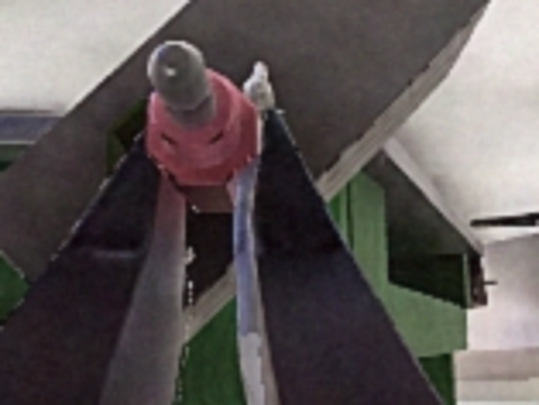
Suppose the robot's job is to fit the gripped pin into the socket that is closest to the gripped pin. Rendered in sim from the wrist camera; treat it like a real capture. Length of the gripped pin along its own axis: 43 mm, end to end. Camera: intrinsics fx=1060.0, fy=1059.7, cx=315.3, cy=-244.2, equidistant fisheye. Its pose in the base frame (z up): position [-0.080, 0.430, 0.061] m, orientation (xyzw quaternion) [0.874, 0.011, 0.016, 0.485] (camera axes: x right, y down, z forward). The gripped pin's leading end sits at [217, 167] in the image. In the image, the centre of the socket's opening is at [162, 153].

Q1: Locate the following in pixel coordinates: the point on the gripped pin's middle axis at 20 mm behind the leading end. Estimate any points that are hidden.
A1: [201, 128]

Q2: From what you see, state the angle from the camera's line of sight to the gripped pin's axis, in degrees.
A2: 11

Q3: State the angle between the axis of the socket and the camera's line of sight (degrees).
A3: 12

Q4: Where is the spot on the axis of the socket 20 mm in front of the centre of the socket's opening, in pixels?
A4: [141, 116]

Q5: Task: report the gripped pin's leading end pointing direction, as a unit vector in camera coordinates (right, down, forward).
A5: [-0.01, 0.53, 0.85]

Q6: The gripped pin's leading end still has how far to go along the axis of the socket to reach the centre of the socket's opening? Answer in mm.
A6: Hard to tell from nearly end-on: about 7 to 21 mm. A side view would help.

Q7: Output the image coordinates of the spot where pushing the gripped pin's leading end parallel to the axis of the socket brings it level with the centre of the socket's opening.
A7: [222, 180]

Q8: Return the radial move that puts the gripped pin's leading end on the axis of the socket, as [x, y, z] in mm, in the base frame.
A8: [-7.0, 0.0, -3.1]

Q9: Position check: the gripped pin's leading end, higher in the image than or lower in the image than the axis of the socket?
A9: lower

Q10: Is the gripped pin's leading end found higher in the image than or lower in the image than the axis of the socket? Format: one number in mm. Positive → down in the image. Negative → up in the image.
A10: 3.0

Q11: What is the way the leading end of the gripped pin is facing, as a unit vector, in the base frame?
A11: [0.02, -1.00, 0.01]

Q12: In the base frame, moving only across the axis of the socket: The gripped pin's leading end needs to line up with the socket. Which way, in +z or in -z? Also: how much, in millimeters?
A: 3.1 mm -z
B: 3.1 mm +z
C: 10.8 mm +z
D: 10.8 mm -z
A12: A

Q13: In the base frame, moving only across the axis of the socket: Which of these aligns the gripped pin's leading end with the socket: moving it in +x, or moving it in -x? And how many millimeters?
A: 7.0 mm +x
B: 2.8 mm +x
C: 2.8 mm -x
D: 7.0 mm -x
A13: D
